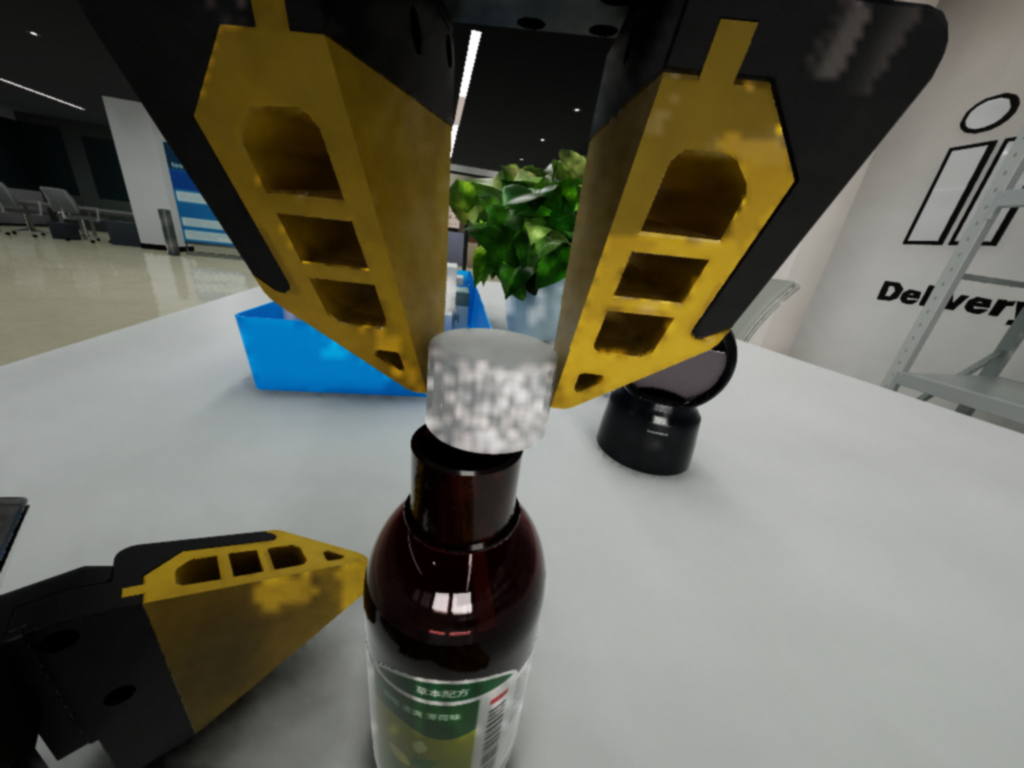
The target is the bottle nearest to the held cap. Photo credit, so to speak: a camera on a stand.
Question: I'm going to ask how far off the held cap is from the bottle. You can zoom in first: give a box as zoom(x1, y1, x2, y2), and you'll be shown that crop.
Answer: zoom(360, 300, 640, 580)
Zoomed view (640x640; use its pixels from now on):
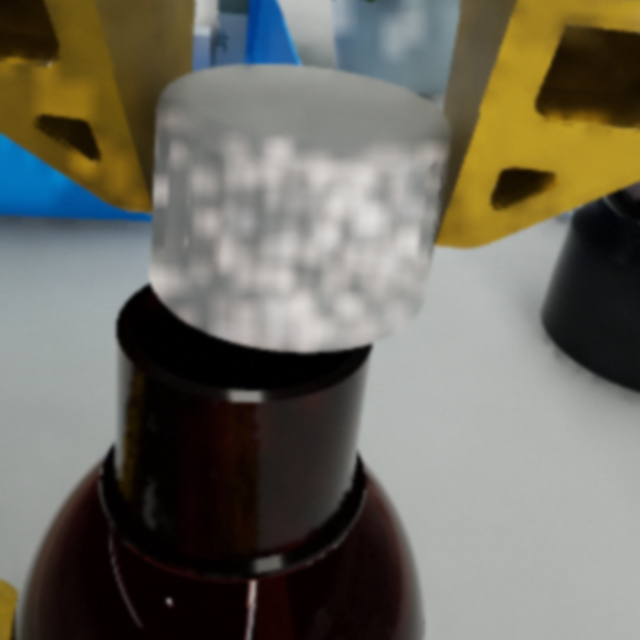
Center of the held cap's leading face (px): (290, 274)
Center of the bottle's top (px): (247, 322)
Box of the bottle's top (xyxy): [115, 263, 373, 401]
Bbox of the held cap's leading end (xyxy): [149, 216, 426, 353]
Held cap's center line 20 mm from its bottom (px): (308, 97)
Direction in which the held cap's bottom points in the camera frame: [-0.12, 0.92, 0.38]
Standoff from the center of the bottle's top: 2.1 mm
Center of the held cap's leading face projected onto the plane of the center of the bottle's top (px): (288, 291)
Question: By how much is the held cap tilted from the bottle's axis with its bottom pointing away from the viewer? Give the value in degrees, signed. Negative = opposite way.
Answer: 1
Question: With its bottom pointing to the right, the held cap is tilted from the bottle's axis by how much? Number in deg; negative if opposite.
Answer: 0
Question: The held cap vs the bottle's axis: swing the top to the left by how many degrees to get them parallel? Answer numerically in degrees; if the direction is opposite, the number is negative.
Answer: 0
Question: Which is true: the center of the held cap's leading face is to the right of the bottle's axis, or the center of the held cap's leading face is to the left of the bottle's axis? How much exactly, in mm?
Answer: Right, 4.0 mm
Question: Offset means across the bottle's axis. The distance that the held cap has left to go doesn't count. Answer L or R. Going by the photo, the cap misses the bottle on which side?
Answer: R
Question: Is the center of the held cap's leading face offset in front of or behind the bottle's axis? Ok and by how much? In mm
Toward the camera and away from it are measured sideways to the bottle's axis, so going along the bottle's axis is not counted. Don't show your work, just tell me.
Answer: Behind, 7.1 mm
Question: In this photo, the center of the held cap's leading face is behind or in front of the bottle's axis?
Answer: Behind
